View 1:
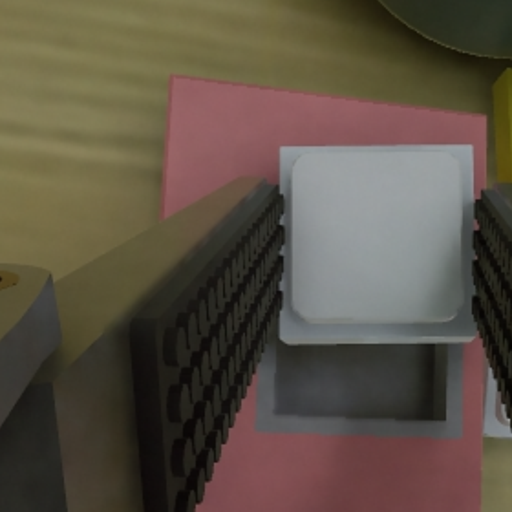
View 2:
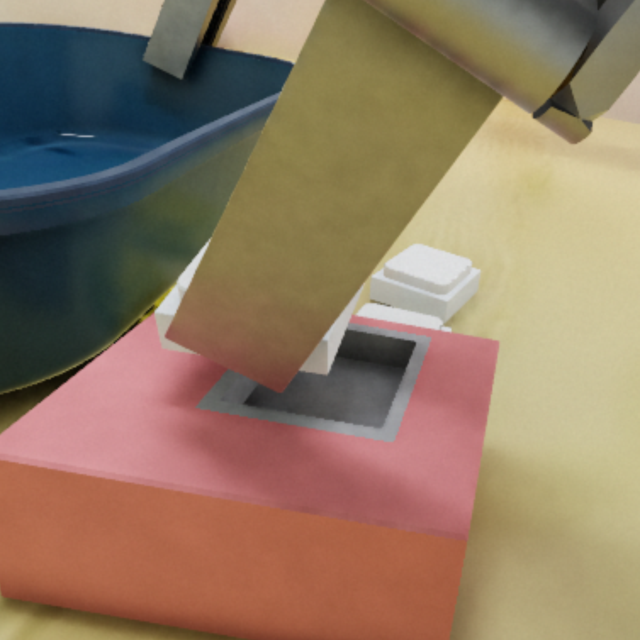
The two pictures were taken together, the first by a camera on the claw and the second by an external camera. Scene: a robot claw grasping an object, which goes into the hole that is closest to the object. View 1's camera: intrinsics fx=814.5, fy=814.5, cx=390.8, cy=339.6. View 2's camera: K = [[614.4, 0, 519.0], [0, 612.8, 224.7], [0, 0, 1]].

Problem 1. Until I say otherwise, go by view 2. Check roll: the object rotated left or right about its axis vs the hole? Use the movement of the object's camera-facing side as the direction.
right
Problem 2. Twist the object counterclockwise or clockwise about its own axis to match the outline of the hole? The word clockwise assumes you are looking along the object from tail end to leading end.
clockwise
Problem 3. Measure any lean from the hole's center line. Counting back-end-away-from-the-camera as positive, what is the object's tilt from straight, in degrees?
-13 degrees
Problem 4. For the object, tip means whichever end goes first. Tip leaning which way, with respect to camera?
Away from the camera.
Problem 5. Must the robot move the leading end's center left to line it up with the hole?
no
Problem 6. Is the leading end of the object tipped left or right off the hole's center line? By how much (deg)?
right, 3°
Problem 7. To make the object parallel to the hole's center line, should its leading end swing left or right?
left
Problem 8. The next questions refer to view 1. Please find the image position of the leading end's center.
[377, 252]
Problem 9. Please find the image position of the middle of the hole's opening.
[364, 331]
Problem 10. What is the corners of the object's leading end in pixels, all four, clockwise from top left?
[286, 164], [467, 162], [471, 342], [286, 344]
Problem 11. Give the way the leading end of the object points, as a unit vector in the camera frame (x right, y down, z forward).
[-0.01, 0.10, 0.99]
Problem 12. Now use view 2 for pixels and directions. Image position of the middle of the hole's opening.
[329, 367]
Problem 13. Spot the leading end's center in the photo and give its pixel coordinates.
[276, 307]
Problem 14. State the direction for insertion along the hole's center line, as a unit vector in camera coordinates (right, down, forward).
[-0.17, 0.92, 0.36]
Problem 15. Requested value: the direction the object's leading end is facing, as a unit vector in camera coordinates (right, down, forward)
[-0.18, 0.81, 0.56]
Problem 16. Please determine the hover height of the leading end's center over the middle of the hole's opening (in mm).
14 mm
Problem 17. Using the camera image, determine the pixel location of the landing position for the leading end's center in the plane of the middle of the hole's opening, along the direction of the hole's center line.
[274, 361]
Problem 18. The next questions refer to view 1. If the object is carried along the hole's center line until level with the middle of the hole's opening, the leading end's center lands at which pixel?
[361, 268]
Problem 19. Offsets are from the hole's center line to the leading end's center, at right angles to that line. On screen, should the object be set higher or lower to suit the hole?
lower
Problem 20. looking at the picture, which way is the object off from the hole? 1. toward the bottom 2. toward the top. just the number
2
